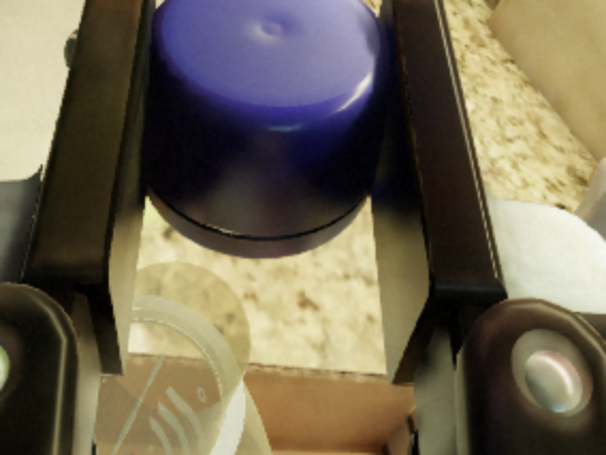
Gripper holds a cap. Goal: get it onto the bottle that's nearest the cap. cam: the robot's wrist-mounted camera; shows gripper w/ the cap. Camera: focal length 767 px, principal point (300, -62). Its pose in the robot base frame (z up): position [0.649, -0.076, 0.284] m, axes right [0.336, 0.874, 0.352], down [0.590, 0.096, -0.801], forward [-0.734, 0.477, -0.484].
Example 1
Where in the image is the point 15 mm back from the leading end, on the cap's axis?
(267, 73)
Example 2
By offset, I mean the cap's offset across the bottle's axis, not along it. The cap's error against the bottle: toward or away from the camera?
Away
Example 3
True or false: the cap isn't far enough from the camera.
False
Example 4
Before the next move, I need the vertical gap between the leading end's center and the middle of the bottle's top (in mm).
36.2 mm
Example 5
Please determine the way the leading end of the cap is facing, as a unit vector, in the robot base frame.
[0.07, 0.24, -0.97]
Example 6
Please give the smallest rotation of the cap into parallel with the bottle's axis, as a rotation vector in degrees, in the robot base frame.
[-14, 4, 0]
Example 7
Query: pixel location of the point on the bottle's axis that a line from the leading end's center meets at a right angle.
(256, 170)
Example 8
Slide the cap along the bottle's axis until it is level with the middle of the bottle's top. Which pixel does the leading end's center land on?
(179, 320)
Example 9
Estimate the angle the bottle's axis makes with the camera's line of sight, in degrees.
33 degrees
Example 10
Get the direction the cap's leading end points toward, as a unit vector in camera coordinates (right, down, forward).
[-0.11, 0.84, 0.53]
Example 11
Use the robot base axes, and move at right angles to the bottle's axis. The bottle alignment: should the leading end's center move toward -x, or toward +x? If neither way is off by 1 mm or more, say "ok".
+x
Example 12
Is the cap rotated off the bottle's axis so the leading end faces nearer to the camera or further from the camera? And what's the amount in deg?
Further, 5 degrees
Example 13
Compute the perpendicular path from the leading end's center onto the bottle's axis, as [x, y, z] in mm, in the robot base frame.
[1.5, -0.5, 0.0]
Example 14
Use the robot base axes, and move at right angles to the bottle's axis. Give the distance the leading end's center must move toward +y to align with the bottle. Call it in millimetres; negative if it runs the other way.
-0.5
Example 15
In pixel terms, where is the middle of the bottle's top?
(178, 329)
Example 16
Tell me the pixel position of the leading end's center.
(257, 161)
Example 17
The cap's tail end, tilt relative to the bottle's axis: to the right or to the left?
Left
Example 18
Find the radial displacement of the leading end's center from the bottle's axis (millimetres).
1.5 mm
